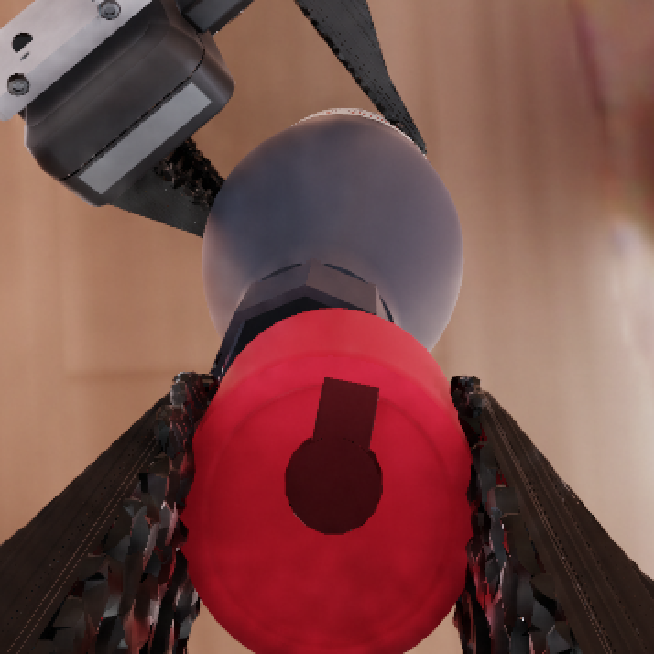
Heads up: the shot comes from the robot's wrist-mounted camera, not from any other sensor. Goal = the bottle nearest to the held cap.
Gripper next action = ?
Swing the held cap's rear end 2 degrees away from the viewer, pivoting on its leading end. Move the held cap 4.8 mm to the left and 4.1 mm toward the viewer. Then guide it straight on.

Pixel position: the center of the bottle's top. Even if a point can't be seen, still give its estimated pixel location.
(304, 387)

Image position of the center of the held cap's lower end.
(335, 434)

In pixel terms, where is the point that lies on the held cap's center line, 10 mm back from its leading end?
(331, 472)

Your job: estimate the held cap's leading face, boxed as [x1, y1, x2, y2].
[211, 307, 460, 565]

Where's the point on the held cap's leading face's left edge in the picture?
(212, 414)

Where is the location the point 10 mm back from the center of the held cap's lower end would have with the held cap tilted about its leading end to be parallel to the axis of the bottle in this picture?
(331, 476)

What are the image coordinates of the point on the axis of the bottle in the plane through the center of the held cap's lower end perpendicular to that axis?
(302, 396)

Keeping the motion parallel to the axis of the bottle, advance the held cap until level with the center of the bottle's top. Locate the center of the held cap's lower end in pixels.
(336, 424)
